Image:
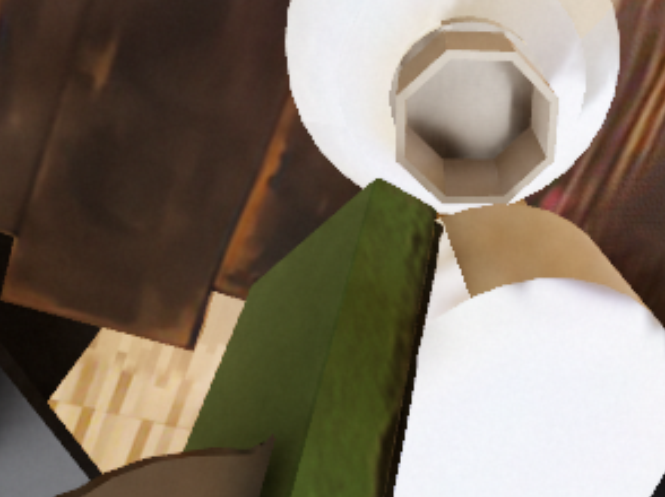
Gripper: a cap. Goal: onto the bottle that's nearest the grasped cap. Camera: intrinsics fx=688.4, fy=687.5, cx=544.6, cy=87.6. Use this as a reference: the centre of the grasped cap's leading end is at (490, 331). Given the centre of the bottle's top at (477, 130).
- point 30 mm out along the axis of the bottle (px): (498, 210)
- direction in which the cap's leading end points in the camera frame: [-0.28, -0.22, 0.93]
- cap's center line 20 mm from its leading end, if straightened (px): (511, 458)

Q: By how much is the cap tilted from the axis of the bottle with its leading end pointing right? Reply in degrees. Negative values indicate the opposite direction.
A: -7

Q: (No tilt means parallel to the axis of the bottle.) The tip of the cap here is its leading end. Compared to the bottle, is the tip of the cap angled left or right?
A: Left.
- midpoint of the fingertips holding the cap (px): (506, 329)

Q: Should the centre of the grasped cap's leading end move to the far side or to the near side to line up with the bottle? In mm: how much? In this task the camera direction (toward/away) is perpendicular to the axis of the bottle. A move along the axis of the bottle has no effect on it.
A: near side, 15 mm

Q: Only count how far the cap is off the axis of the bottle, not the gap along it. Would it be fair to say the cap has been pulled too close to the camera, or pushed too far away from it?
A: pushed

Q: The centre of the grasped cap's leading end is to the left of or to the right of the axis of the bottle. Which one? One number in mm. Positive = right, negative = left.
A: -4

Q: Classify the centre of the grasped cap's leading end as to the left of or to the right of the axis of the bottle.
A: left
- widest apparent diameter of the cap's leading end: 279 px
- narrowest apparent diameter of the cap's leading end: 233 px
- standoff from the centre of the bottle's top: 31 mm
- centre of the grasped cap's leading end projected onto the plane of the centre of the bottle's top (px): (471, 217)
